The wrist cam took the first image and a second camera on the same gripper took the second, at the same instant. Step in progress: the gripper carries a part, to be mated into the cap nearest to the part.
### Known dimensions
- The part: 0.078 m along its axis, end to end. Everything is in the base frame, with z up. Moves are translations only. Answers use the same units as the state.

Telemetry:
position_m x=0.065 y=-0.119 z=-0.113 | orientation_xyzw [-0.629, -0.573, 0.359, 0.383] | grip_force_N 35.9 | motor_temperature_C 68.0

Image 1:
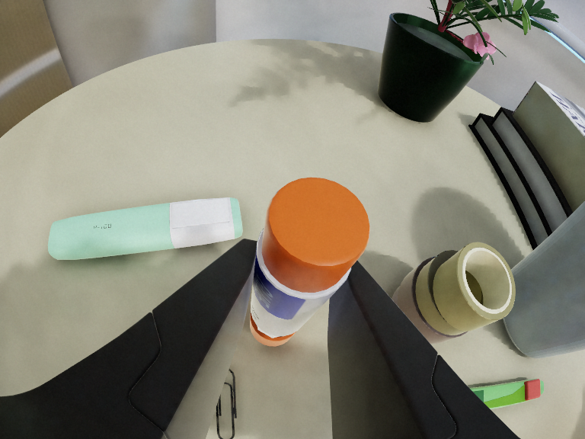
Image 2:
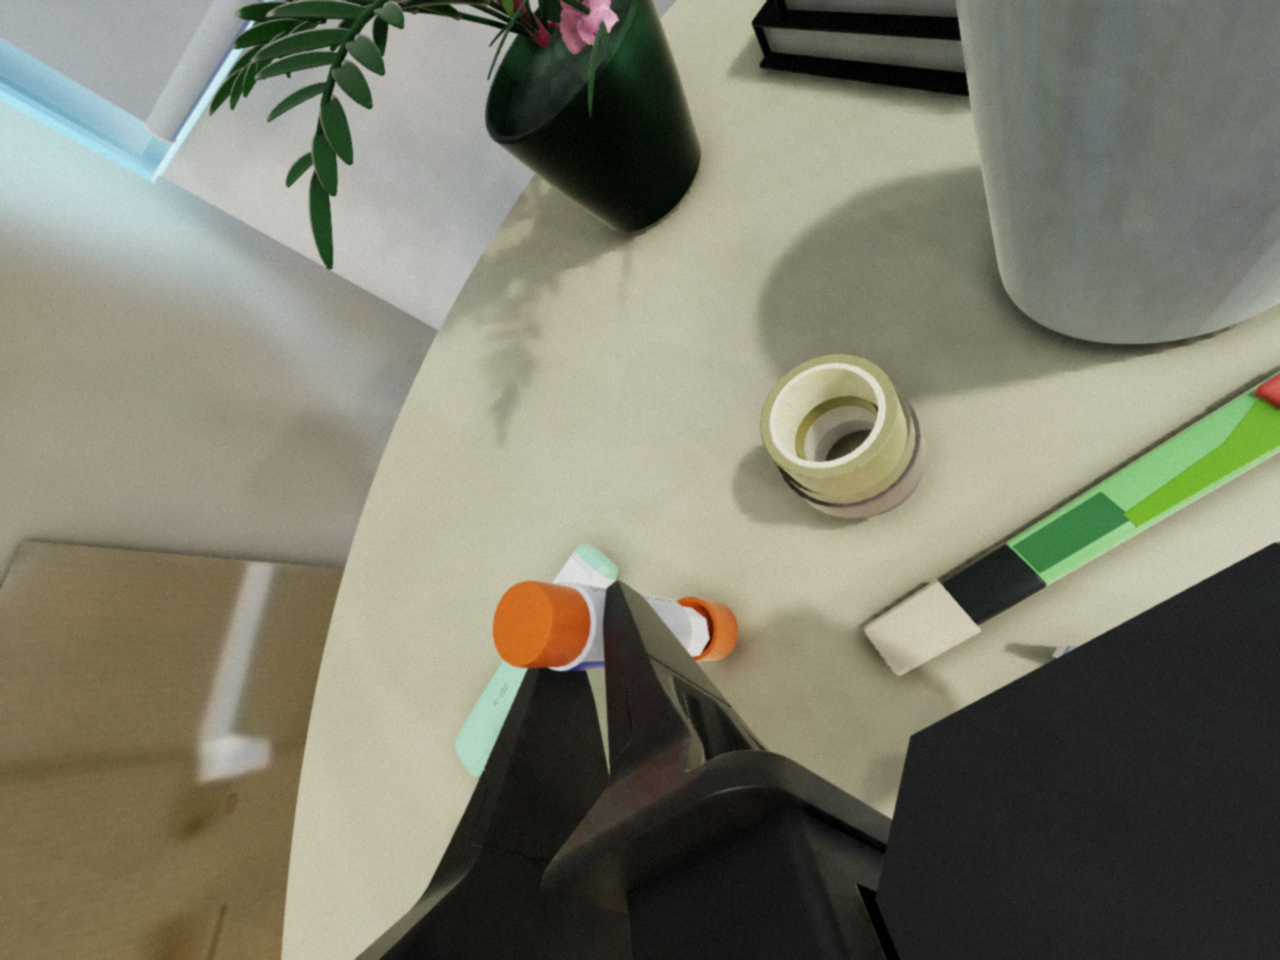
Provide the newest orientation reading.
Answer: [-0.629, -0.573, 0.359, 0.383]

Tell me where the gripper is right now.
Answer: x=0.065 y=-0.119 z=-0.113
